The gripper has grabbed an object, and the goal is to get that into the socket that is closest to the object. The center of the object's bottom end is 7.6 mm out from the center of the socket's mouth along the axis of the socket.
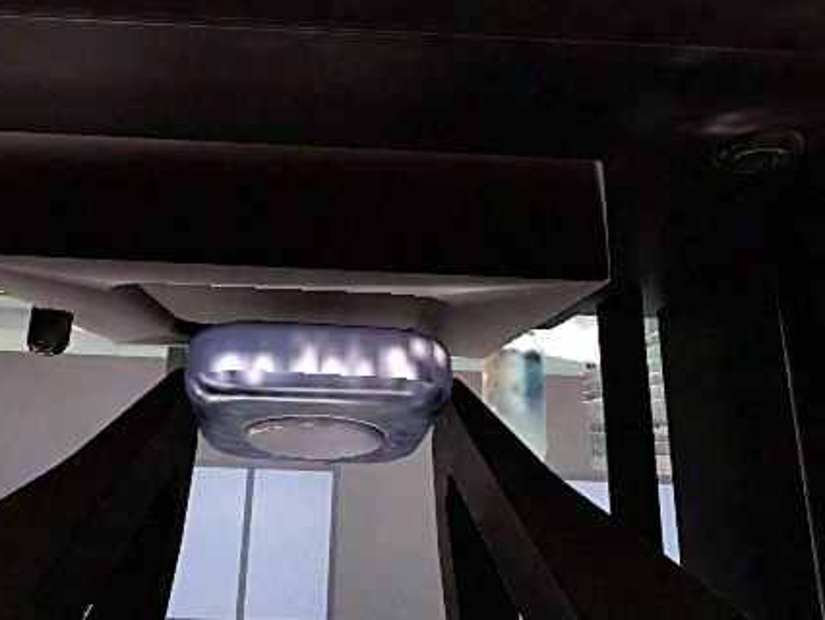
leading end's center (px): [317, 372]
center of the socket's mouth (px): [288, 322]
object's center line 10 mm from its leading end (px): [314, 434]
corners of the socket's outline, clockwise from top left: [91, 280], [460, 296], [416, 349], [175, 339]
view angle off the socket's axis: 81°
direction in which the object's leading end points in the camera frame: [0.02, -0.85, 0.52]
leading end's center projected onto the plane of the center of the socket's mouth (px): [320, 326]

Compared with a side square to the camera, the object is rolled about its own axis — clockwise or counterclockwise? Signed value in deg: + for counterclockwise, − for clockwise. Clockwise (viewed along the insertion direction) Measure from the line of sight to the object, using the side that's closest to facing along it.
-2

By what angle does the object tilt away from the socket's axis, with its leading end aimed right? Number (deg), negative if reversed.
0

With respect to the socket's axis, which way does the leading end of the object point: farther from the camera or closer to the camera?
farther

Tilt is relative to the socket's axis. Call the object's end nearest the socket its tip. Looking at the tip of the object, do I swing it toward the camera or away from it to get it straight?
Toward

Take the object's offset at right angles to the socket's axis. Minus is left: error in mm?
5.2 mm

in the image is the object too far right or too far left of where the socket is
too far right
